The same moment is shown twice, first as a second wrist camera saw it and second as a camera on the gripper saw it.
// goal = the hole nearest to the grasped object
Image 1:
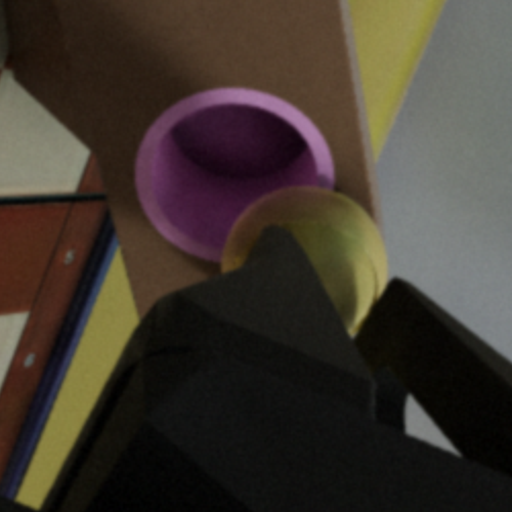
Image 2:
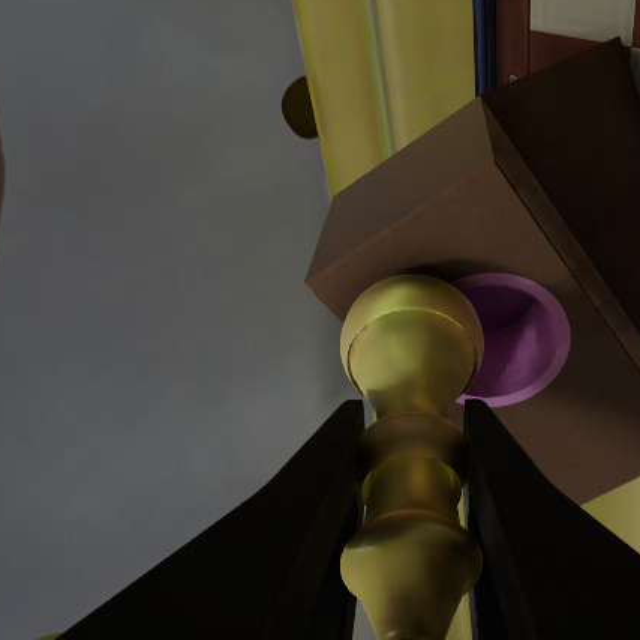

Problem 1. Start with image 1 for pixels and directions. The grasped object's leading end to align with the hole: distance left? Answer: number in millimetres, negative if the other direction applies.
11.8
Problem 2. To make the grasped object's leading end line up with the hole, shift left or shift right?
Left
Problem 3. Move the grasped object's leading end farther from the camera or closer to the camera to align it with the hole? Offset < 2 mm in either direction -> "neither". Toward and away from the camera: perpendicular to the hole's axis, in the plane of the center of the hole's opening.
Closer
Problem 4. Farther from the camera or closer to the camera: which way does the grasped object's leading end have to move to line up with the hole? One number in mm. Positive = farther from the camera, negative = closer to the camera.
-10.8
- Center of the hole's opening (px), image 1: (234, 179)
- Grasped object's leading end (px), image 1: (304, 252)
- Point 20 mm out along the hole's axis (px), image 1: (227, 244)
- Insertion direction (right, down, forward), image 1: [0.07, -0.46, 0.88]
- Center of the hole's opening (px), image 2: (490, 343)
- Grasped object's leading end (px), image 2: (412, 329)
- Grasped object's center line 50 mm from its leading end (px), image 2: (411, 556)
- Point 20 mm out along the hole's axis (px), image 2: (498, 410)
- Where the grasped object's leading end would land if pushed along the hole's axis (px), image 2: (413, 320)
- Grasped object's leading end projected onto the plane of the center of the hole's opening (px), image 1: (304, 241)
